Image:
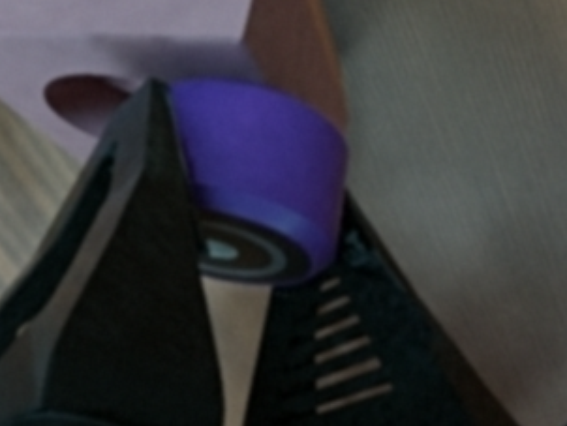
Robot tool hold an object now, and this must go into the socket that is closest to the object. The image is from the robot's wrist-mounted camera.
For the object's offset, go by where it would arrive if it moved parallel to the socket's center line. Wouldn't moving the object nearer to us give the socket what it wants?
No

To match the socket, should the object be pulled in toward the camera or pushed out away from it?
Pushed out

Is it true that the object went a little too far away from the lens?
No

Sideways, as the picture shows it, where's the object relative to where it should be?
Too far right

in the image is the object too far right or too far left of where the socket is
too far right

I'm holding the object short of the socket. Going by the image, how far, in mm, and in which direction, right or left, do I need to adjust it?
23 mm, left

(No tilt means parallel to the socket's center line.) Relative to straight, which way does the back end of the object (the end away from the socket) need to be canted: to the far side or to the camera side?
Far side
